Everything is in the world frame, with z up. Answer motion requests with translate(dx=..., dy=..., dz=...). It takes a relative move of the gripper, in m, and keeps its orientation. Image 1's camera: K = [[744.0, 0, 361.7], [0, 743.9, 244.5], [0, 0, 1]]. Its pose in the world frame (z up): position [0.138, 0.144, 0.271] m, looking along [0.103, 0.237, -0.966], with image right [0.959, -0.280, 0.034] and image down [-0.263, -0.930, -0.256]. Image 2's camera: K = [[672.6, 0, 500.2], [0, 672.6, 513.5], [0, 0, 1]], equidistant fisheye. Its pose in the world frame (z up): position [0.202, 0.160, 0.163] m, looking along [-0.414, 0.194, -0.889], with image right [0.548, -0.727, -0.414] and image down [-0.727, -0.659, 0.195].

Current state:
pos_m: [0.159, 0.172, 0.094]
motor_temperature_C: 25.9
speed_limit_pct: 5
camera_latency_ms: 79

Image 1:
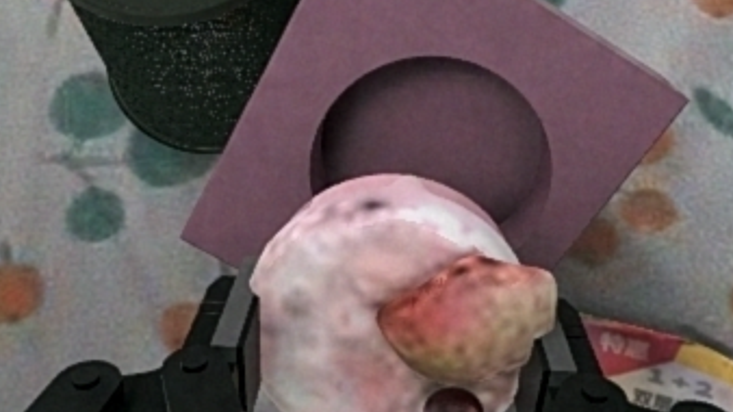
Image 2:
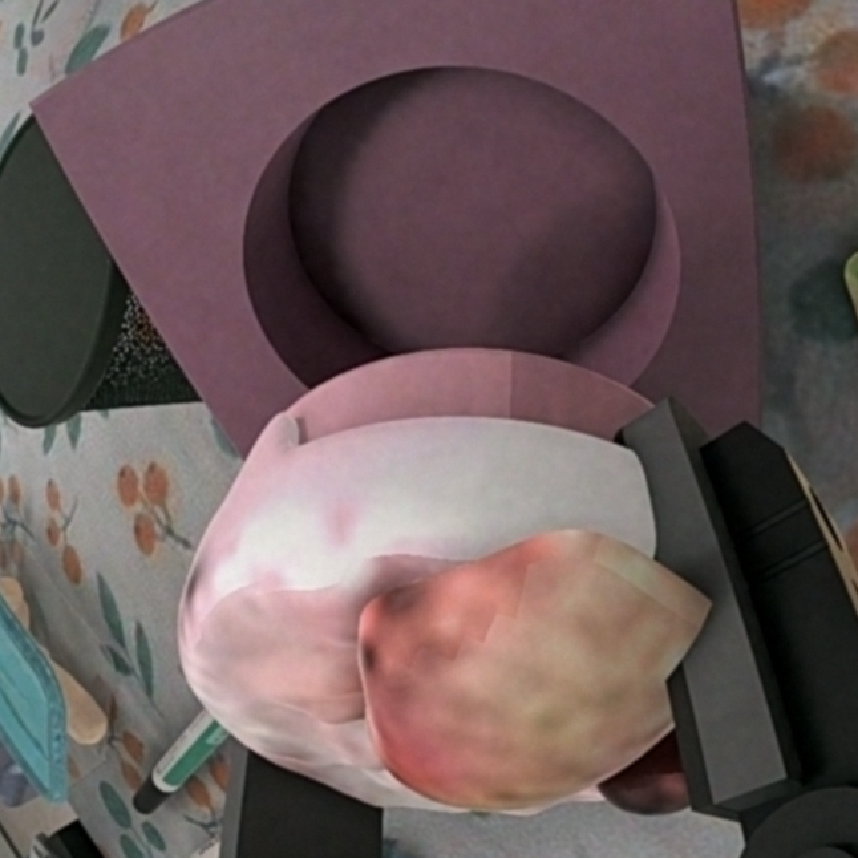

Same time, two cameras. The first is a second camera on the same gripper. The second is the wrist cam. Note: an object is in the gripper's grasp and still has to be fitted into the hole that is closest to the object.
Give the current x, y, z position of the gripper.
[0.159, 0.172, 0.094]

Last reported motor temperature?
25.9 C
